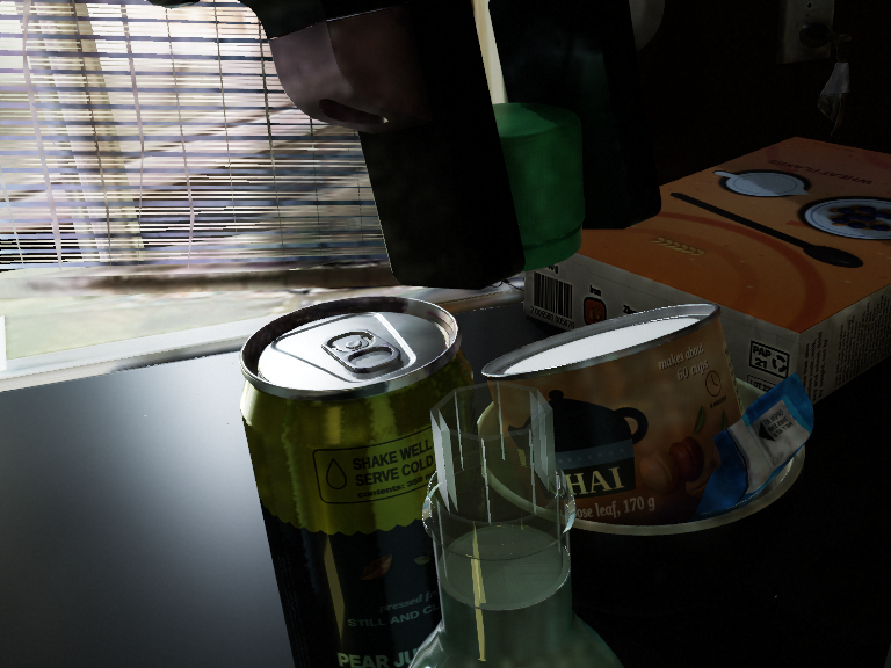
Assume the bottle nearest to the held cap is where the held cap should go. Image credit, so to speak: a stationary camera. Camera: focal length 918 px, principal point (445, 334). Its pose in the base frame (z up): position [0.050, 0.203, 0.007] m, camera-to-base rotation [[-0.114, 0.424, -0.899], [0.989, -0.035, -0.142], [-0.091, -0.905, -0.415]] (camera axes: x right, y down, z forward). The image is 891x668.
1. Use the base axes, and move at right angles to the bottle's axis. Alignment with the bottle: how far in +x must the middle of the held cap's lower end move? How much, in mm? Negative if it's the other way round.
4.7

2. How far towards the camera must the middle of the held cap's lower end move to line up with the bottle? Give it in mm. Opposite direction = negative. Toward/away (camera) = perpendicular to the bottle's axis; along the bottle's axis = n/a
4.4

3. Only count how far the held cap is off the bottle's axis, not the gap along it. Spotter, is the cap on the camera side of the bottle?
No

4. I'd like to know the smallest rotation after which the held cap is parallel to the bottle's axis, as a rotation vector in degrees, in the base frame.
[1, -1, 0]

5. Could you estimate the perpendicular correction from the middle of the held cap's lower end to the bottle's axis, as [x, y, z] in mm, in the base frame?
[4.7, -3.6, 0.0]

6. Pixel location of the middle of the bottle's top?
(490, 409)

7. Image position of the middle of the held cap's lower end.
(503, 244)

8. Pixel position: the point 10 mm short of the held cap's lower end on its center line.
(500, 183)

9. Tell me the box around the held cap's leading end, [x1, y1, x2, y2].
[426, 219, 582, 274]

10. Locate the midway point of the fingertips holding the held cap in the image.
(530, 250)

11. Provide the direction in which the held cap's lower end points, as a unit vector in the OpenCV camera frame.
[0.08, 0.90, 0.43]

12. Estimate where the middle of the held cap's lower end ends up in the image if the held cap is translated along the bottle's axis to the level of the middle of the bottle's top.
(513, 394)

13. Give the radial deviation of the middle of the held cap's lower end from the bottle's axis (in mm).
6.0
